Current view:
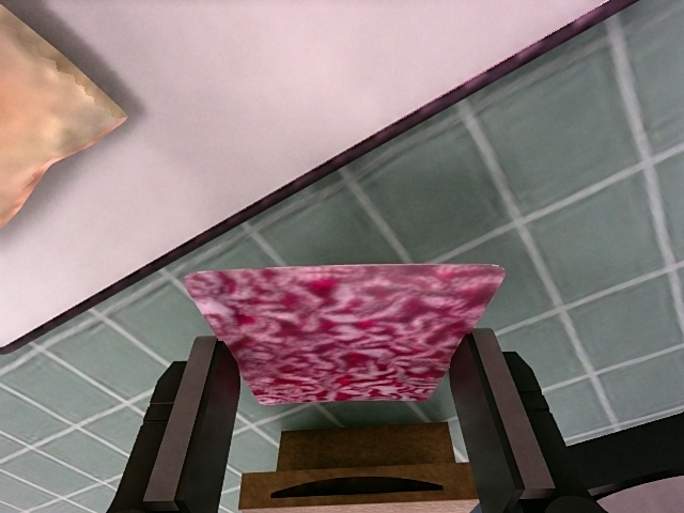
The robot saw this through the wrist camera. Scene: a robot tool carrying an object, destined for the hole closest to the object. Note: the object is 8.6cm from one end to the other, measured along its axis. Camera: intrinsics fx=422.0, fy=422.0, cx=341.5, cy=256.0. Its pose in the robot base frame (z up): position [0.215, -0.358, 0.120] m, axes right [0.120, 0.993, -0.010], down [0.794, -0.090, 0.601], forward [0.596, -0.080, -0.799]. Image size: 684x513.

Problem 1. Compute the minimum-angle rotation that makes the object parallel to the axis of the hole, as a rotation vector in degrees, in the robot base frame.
[2, -4, 6]

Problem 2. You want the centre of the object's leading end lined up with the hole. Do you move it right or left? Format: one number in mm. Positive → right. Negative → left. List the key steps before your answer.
Leading end at (344, 401), hole at (355, 485)
Gap along the axis ≈ 24.8 mm
Pushed straight in, it lands at (351, 423)
Its miss has a component of 2.5 px left
Scale that way ≈ 2.69 px/mm
Offset = 2.5 / 2.69 = 0.9 mm
Answer: 0.9

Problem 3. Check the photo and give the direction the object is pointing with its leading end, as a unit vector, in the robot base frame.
[0.94, -0.11, -0.34]

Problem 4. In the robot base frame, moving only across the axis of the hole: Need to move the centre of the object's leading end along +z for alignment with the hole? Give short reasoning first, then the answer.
Move right ≈ 0.9 mm, along [0.01, 1.00, 0.02]
Move toward the bottom of the picture ≈ 21.4 mm, along [0.27, -0.02, 0.96]
z: 0.9 × 0.02 + 21.4 × 0.96 = 20.6 mm
Answer: Yes

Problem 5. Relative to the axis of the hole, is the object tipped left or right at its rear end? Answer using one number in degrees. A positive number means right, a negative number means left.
7

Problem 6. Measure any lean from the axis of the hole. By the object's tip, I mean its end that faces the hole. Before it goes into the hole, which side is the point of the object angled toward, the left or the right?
It's angled toward the left.

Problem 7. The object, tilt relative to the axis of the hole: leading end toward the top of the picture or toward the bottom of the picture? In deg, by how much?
Up, 4 degrees

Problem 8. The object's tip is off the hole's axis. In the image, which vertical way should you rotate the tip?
Down

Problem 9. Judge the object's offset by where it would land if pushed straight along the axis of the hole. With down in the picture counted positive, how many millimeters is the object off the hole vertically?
-21.4 mm

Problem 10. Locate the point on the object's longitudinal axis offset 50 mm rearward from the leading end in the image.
(344, 346)

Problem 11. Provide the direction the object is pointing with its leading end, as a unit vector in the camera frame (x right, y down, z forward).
[0.00, 0.55, 0.83]

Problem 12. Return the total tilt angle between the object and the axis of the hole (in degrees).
8 degrees
